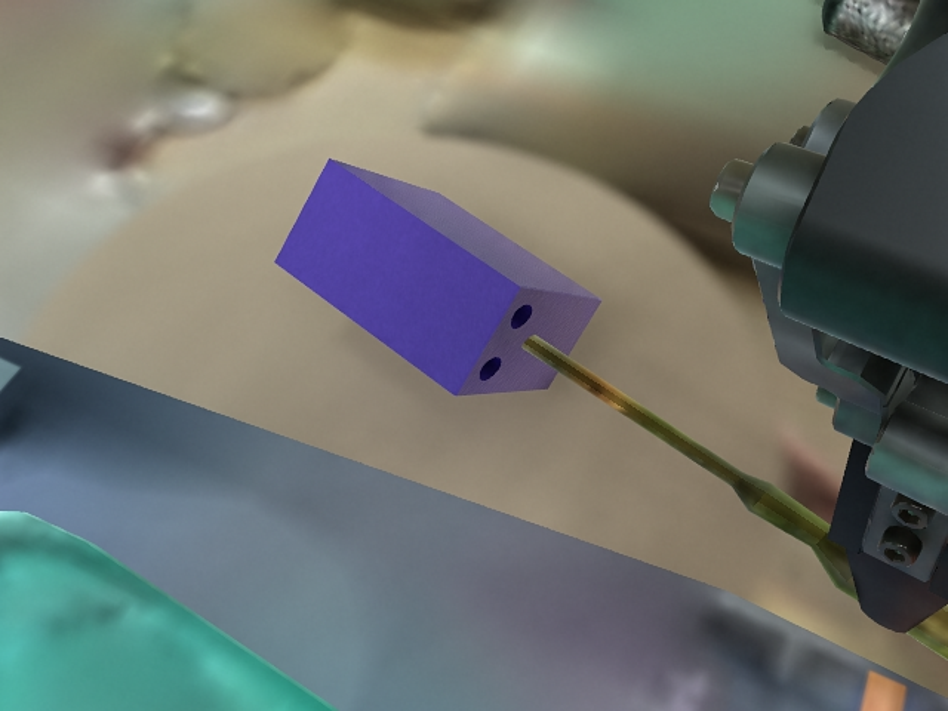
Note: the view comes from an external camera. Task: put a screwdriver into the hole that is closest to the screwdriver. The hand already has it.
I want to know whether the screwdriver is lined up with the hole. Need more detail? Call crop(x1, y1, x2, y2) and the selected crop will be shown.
crop(460, 280, 670, 490)
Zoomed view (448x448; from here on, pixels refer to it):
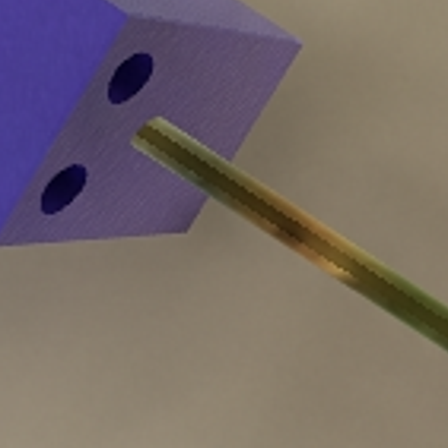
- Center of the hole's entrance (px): [130, 78]
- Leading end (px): [143, 129]
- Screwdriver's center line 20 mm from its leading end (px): [330, 253]
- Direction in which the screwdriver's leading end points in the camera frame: [-0.80, -0.55, 0.24]
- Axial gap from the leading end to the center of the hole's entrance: 3.3 mm
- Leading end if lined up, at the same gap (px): [159, 97]
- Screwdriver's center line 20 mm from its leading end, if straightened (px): [324, 254]
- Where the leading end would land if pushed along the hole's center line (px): [115, 109]
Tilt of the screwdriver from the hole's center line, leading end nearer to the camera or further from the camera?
Nearer
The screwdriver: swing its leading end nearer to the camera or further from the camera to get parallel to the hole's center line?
Further
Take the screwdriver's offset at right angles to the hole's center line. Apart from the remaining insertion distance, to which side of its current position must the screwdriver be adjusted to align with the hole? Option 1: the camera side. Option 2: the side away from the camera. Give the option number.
1
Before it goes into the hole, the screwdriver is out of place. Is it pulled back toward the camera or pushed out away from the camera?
Pushed out
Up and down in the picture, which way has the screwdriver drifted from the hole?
Down
